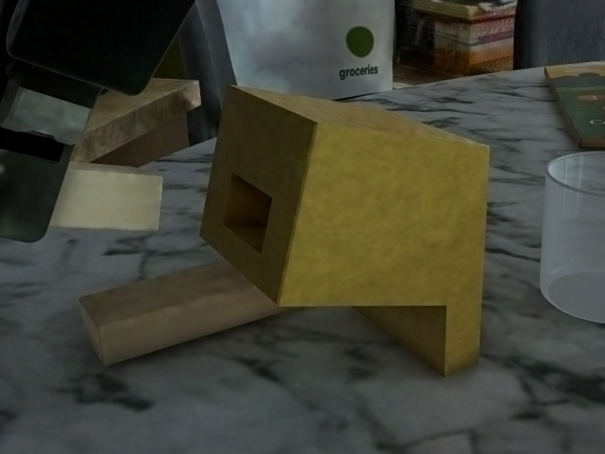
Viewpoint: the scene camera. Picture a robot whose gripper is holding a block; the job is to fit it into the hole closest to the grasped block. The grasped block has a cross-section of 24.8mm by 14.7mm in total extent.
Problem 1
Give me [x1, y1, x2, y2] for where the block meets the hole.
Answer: [0, 60, 300, 360]
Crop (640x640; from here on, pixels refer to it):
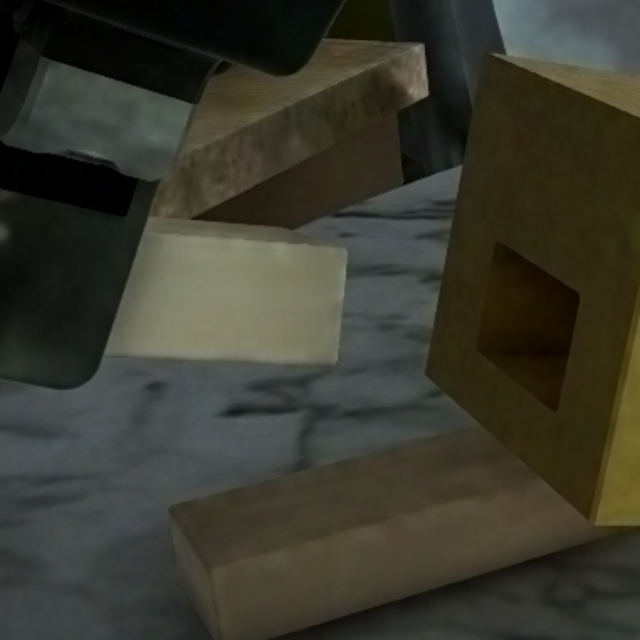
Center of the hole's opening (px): (525, 323)
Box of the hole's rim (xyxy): [475, 239, 581, 414]
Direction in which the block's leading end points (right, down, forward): [0.86, 0.04, 0.51]
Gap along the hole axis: 25.5 mm
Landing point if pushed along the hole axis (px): (491, 306)
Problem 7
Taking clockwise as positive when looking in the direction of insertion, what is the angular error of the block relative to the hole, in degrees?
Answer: -9°
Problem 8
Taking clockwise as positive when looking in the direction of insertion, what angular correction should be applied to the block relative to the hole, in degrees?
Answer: 9°
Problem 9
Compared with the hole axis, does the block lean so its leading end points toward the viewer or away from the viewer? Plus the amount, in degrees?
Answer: Toward, 1°
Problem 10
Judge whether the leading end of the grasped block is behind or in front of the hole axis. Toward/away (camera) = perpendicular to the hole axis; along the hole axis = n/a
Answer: Behind
